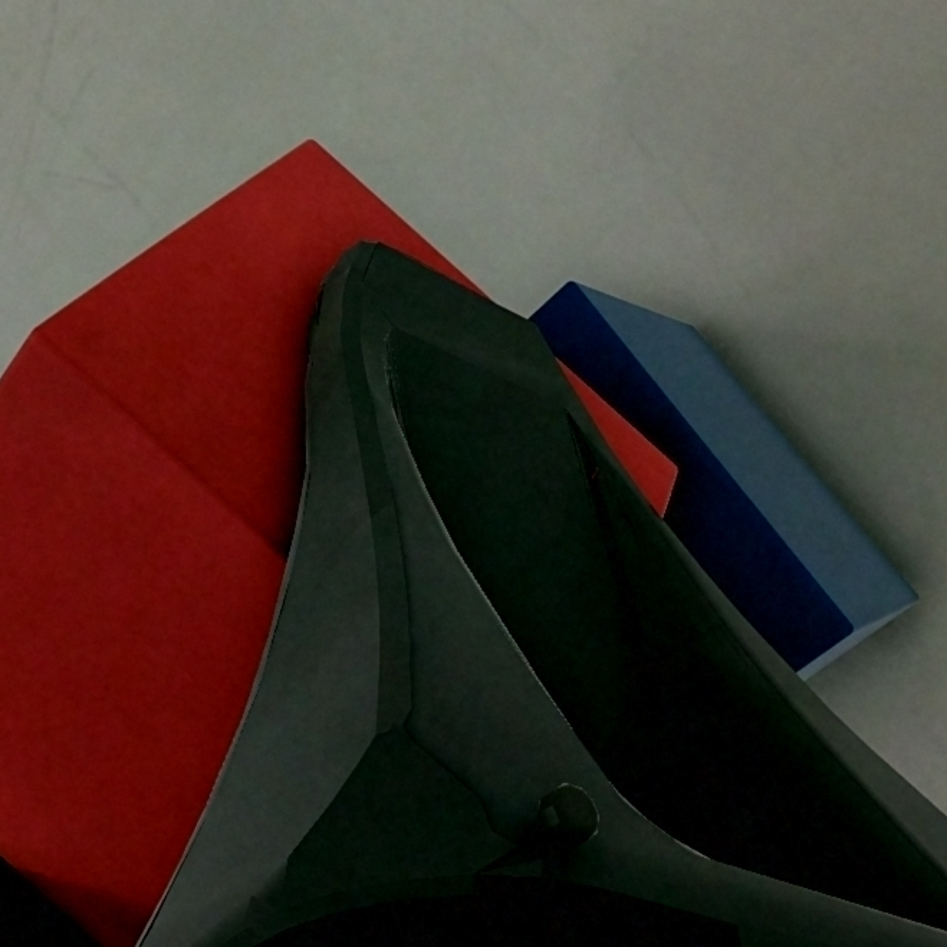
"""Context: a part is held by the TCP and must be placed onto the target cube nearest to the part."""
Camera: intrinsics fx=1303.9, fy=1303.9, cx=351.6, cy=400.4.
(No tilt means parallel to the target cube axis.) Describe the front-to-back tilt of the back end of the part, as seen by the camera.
Leaning toward the camera
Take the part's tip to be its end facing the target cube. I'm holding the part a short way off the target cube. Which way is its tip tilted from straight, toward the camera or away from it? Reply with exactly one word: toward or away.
away
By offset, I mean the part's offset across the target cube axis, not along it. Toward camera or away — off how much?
13 mm away from the camera.
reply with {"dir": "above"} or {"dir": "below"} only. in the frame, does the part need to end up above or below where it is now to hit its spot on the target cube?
{"dir": "below"}
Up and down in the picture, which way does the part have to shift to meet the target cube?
Down
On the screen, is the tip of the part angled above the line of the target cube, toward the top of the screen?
Yes
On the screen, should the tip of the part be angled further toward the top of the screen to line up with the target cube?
No
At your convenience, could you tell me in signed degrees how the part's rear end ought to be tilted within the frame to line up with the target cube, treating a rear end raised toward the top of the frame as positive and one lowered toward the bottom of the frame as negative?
+29°
